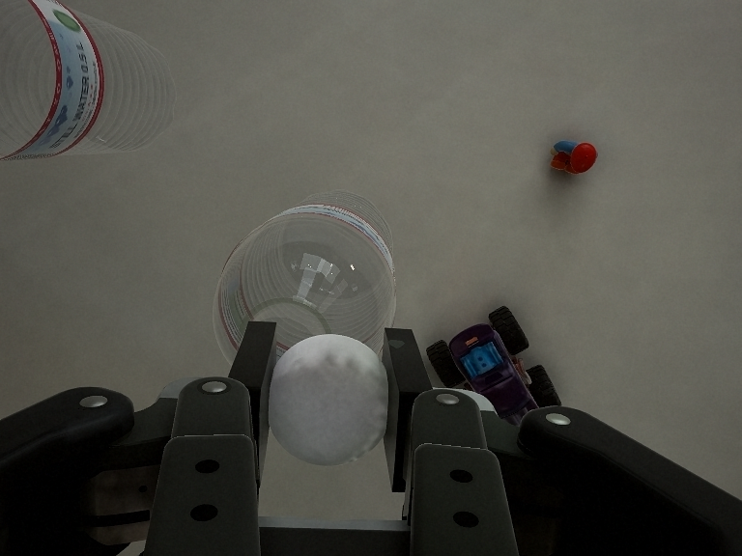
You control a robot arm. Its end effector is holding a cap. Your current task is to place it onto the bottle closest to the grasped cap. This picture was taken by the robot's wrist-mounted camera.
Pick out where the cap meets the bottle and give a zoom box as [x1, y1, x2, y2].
[200, 240, 510, 550]
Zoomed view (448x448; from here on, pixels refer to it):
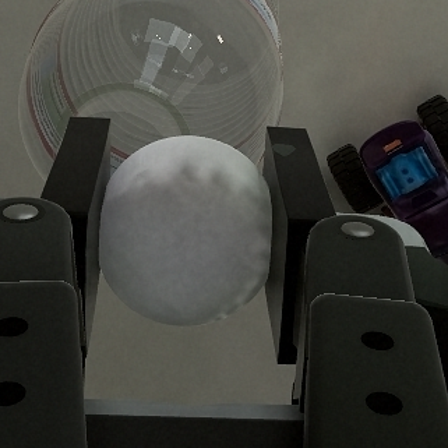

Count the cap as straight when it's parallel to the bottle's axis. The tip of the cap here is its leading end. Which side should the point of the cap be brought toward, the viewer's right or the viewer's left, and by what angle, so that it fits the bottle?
The viewer's right, 4°

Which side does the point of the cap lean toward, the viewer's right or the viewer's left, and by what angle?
The viewer's left, 4°
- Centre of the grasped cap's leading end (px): (187, 217)
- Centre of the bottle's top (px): (114, 168)
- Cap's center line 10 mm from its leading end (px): (187, 243)
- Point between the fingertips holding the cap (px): (188, 183)
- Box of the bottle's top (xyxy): [54, 110, 174, 225]
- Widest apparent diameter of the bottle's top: 121 px
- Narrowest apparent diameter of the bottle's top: 112 px
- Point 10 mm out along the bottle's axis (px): (105, 188)
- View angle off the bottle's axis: 22°

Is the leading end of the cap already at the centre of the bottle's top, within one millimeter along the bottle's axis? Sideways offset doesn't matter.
No
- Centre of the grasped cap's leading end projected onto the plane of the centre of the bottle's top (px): (197, 171)
